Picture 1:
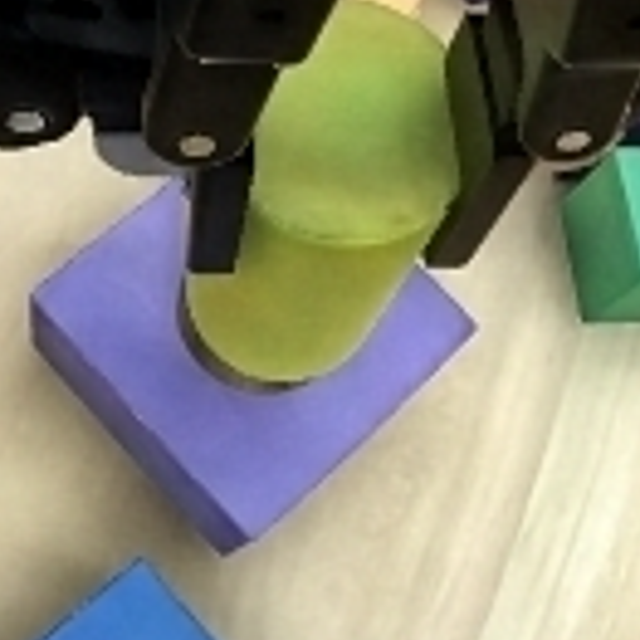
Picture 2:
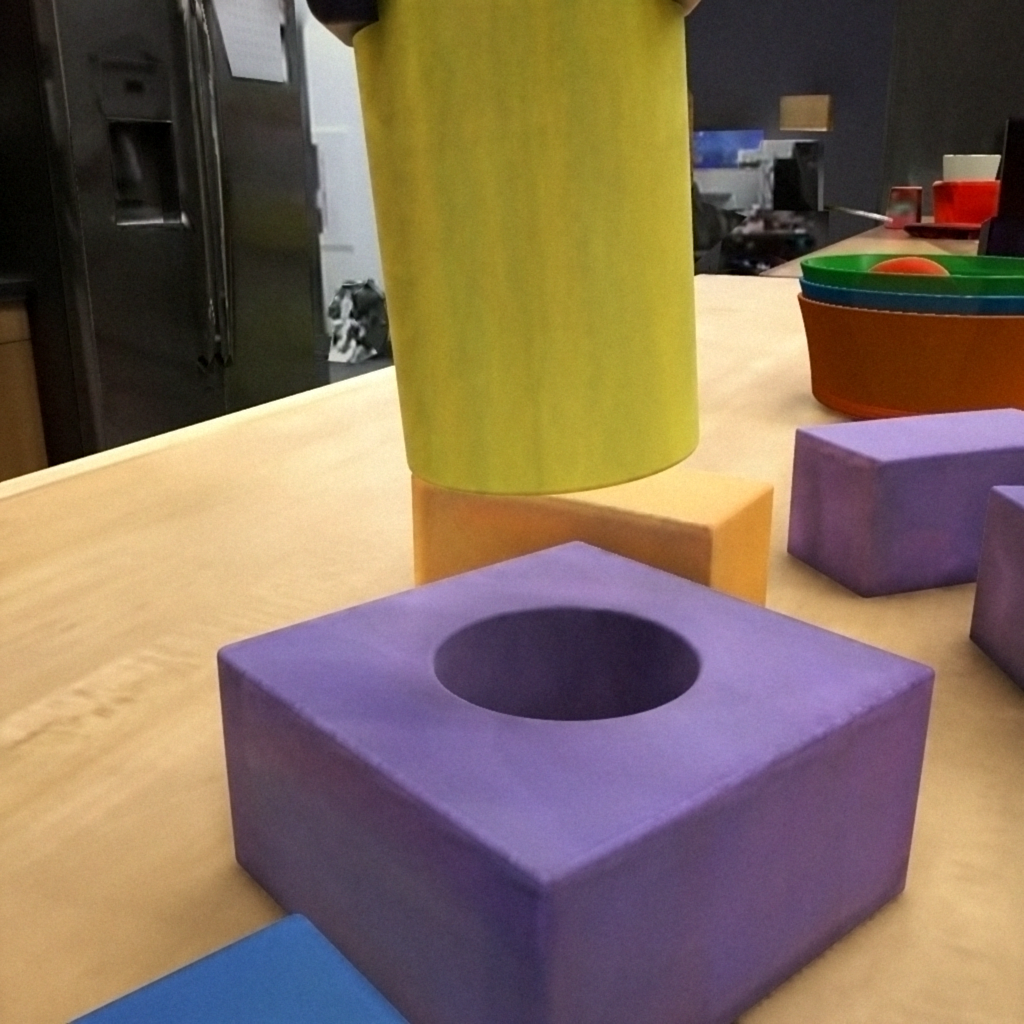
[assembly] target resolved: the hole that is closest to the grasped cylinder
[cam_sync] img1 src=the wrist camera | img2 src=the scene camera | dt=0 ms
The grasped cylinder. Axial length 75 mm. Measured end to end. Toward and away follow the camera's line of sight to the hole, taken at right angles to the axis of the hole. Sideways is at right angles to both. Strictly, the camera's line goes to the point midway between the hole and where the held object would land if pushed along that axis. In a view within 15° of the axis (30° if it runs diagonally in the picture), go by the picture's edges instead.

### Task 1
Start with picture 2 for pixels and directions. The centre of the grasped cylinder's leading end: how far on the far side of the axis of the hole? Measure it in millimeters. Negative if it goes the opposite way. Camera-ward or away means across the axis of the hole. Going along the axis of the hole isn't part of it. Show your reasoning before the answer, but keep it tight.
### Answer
Picture 2: bottom at (552, 450), hole at (565, 656)
Picture 1: bottom at (282, 288), hole at (261, 310)
Let g be the gap along the axis, d the offset away from picture 2's camera, and s the offset to the right in picture 2
s ≈ -2.2 mm
In picture 2 it looks 26.8 mm out along the axis: 0.9 g + 0.43 d = 26.8
In picture 1 it looks 5.8 mm out along the axis: 0.37 g + 0.81 d + 0.45 s = 5.8
Solving: g = 33.0 mm, d = -6.7 mm
Answer: -6.7

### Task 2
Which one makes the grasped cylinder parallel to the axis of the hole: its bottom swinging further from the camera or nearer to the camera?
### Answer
nearer

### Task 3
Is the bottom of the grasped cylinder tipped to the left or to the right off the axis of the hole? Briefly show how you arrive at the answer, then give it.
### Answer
Bottom at (552, 450)
50 mm back along its center line: (518, 38)
If it were straight, that would be at (557, 37)
The difference has a component of 38.3 px to the left
At about 8.57 px/mm, that's 38.3 / 8.57 = 4.5 mm
Its rear end leans asin(4.5 / 50) = 5° that way, so its bottom points to the right
Answer: right

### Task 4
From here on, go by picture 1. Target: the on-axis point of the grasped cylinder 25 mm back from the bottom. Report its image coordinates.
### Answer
(299, 244)

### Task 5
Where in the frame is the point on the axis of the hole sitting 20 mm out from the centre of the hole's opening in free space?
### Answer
(279, 279)

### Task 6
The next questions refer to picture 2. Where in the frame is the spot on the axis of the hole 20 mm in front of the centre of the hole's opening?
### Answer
(567, 527)

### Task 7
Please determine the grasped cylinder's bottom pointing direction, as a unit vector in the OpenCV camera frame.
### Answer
[0.09, 0.94, 0.33]

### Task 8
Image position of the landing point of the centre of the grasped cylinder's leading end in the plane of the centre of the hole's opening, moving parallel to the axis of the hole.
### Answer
(550, 677)

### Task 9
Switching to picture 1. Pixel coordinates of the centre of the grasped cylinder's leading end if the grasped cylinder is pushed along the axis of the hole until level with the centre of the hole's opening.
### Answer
(252, 338)

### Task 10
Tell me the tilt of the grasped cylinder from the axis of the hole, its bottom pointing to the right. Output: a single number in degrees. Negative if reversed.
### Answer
4

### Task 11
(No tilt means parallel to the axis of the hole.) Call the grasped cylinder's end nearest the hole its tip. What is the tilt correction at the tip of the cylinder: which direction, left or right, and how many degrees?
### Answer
Left, 4°
